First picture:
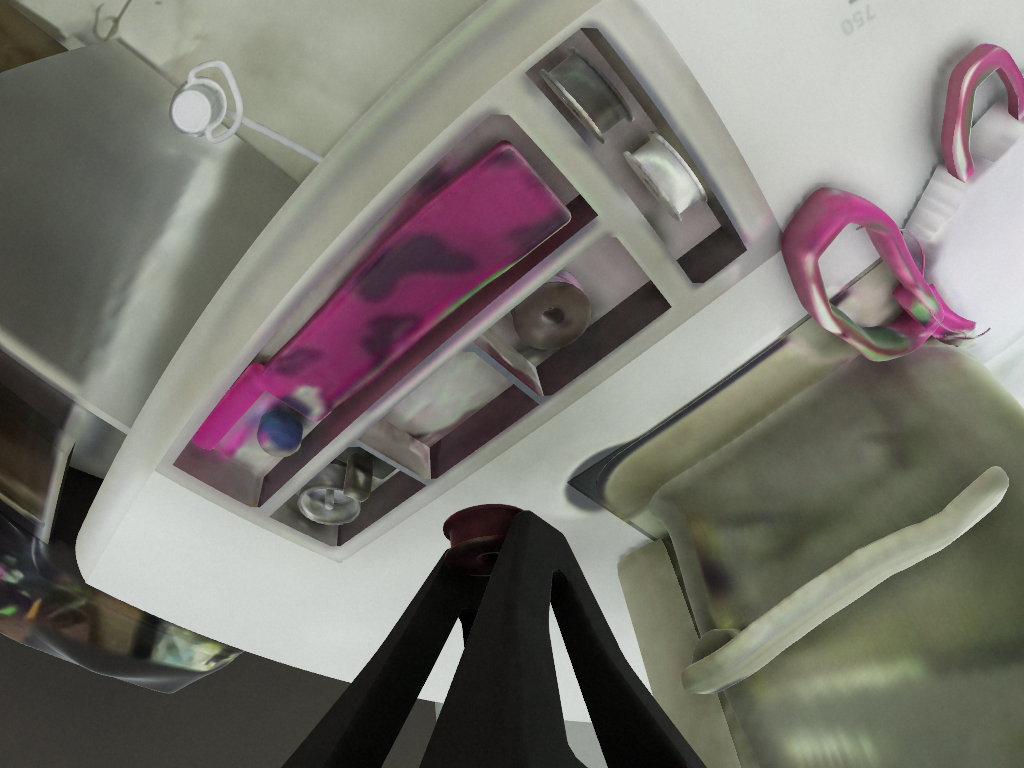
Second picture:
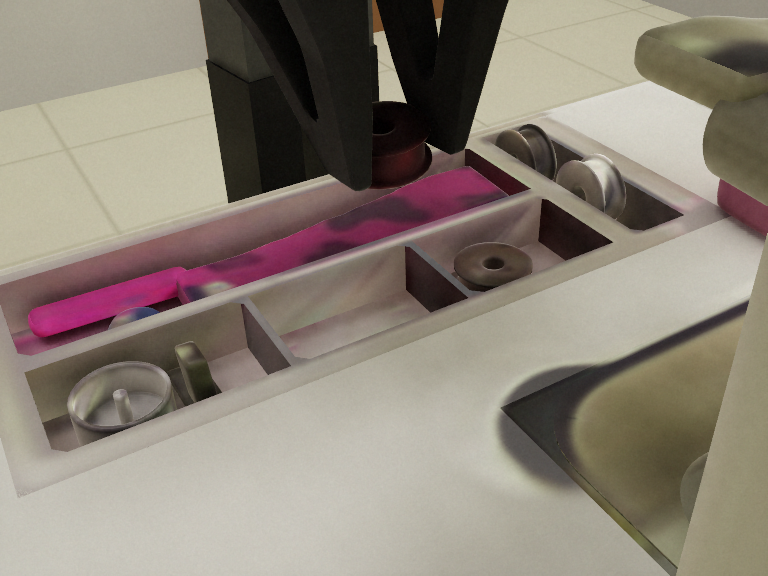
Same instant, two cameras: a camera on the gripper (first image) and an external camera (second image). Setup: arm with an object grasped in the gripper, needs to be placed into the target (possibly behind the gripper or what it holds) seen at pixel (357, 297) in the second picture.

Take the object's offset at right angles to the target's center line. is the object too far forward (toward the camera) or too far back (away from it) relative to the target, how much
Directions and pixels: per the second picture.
too far forward, 1.4 mm
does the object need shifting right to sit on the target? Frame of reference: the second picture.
no
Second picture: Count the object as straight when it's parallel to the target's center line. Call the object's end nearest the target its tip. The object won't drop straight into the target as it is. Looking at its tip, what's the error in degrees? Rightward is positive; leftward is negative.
+3°
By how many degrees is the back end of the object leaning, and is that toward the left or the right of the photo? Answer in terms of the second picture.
3°, toward the left.
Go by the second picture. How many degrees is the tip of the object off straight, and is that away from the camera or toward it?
7°, away from the camera
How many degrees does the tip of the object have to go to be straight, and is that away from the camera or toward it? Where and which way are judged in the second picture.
7°, toward the camera
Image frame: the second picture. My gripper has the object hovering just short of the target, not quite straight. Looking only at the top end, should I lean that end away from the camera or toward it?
Away from the camera.
